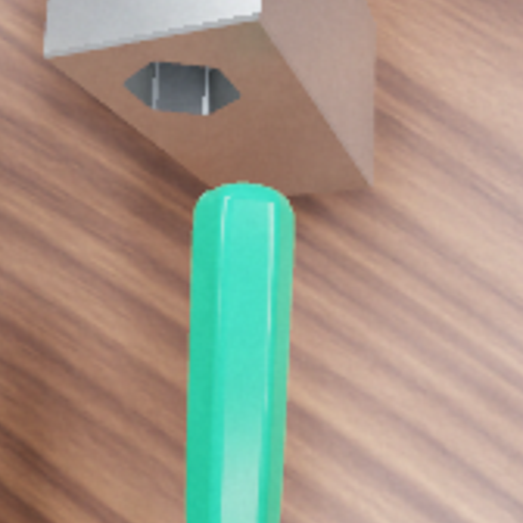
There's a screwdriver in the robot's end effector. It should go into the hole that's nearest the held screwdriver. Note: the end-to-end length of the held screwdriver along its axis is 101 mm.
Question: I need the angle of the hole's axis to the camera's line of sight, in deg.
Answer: 64°
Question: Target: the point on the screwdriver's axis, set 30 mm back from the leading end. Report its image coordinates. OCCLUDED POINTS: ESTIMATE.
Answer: (235, 451)
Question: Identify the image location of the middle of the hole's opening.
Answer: (182, 90)
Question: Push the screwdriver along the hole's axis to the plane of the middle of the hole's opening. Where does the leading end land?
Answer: (250, 84)
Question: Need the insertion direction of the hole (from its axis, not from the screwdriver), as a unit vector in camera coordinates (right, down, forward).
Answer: [0.04, -0.98, 0.17]
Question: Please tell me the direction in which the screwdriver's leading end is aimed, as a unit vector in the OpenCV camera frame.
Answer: [0.03, -0.99, 0.13]
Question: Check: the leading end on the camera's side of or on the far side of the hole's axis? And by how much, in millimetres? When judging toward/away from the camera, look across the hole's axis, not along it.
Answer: Camera's side, 2.7 mm
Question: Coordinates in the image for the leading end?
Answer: (245, 188)
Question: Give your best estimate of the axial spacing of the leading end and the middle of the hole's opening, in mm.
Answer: 13.0 mm
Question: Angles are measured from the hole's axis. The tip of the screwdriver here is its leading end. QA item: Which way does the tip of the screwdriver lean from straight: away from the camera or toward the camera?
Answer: The tip leans 3° toward the camera.
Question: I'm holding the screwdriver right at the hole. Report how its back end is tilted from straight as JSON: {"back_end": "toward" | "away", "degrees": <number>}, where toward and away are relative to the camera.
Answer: {"back_end": "away", "degrees": 3}
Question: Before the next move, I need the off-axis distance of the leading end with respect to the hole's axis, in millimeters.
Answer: 8.5 mm
